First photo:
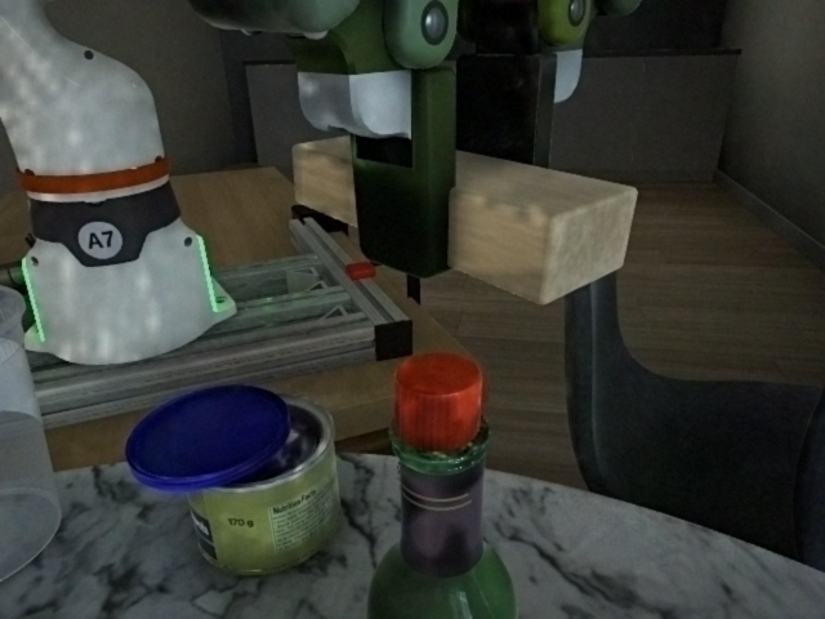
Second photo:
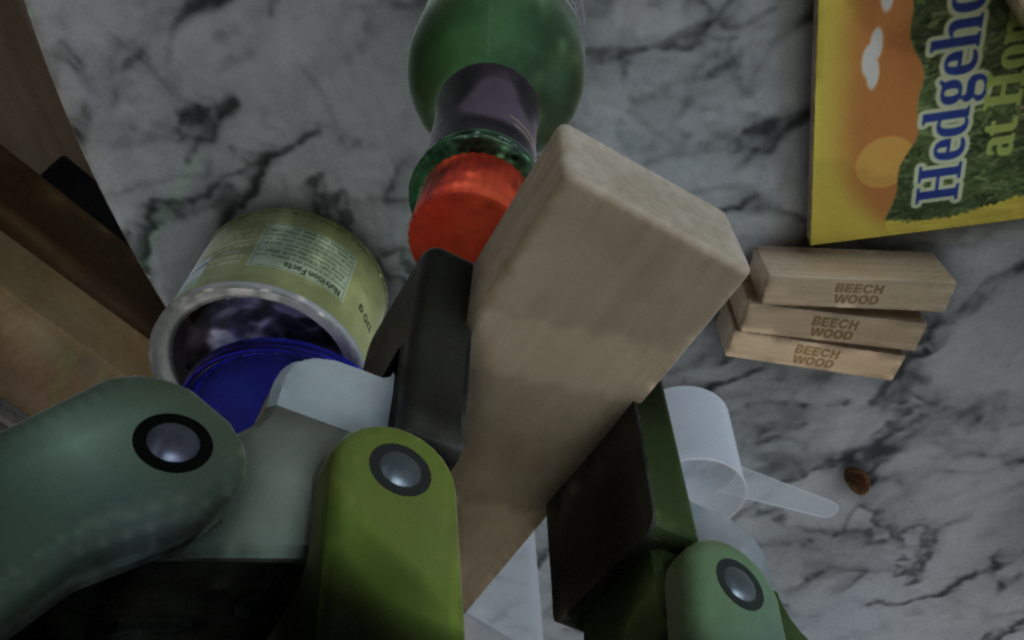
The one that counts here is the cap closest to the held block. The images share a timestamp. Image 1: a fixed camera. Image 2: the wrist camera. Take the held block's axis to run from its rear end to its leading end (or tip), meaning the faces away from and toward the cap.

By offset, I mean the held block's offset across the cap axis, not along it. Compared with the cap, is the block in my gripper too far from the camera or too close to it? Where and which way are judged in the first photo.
It's too close to the camera.
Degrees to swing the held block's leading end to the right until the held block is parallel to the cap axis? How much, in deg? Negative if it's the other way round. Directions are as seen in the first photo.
1
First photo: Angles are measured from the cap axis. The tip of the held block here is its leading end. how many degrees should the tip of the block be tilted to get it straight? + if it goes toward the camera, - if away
+3°
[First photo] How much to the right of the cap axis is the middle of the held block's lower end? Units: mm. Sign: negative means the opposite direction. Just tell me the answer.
0.2
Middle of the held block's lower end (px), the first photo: [438, 234]
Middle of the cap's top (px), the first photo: [438, 371]
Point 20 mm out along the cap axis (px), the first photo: [438, 301]
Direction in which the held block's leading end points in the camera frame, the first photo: [0.01, 0.89, 0.46]
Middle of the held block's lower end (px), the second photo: [502, 373]
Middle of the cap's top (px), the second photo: [468, 245]
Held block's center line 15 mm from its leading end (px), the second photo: [501, 443]
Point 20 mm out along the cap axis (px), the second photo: [459, 307]
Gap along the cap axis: 39.6 mm
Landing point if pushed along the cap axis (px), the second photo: [512, 234]
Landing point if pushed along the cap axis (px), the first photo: [439, 389]
